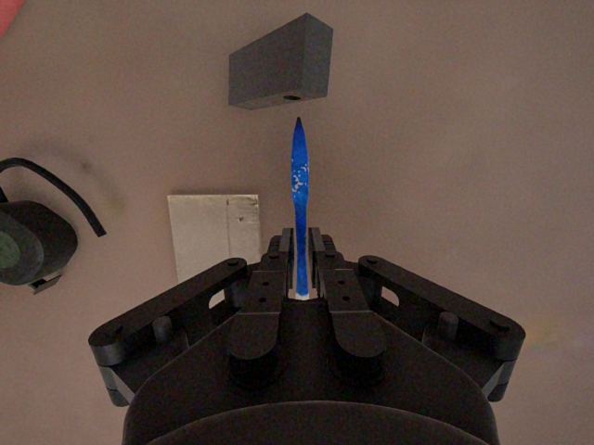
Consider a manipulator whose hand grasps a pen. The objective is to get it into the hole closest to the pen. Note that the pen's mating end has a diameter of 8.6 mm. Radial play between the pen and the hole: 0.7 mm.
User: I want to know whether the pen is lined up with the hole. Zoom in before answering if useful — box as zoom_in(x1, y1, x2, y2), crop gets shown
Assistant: zoom_in(250, 60, 370, 180)
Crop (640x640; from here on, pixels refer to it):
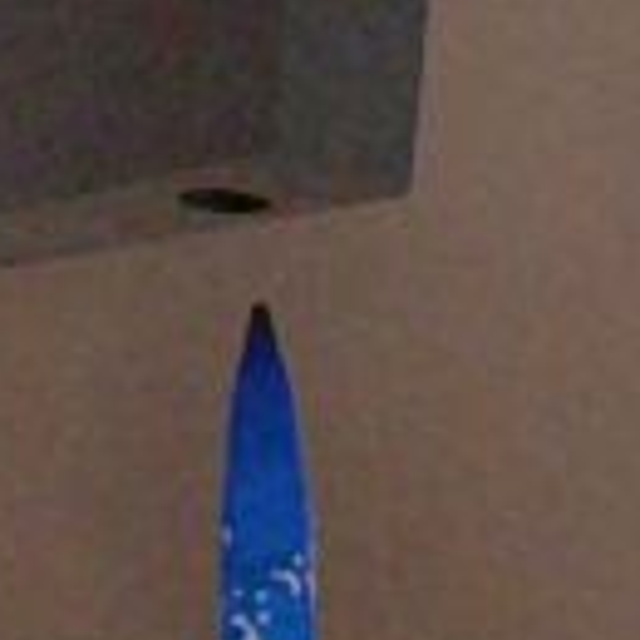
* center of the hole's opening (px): [224, 201]
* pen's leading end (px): [259, 302]
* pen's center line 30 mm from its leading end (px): [265, 589]
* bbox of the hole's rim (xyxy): [177, 188, 270, 213]
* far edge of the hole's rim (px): [224, 213]
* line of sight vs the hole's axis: 77°
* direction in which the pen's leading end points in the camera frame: [-0.02, -0.97, -0.25]
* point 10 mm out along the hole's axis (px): [217, 302]
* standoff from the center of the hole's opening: 9.9 mm
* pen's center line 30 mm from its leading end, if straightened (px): [239, 588]
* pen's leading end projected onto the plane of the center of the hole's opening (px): [266, 201]
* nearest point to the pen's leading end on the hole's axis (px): [217, 301]
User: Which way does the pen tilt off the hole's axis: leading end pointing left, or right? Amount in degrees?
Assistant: left, 5°
